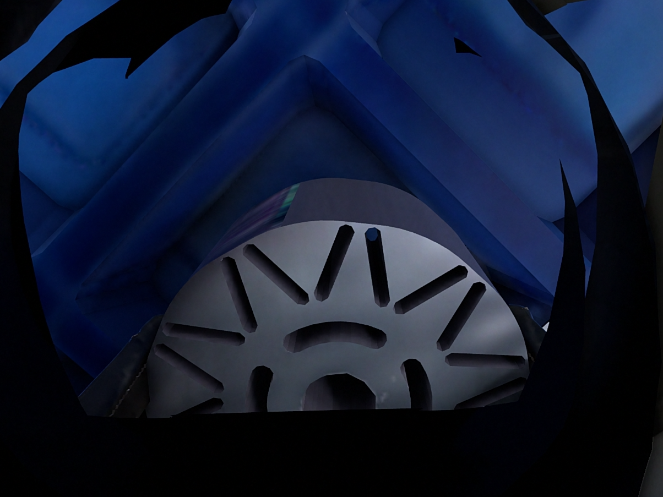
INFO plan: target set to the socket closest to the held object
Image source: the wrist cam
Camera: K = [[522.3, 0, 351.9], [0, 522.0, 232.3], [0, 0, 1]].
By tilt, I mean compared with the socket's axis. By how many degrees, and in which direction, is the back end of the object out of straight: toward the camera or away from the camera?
9°, away from the camera
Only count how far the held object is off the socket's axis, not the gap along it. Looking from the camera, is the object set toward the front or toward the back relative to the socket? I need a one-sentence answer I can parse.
It is set toward the front.
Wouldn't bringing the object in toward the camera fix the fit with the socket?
No
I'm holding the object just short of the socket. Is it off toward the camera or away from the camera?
It's off toward the camera.
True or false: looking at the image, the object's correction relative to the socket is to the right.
False
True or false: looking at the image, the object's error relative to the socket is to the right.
True
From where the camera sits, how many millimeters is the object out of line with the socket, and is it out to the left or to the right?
7 mm, to the right
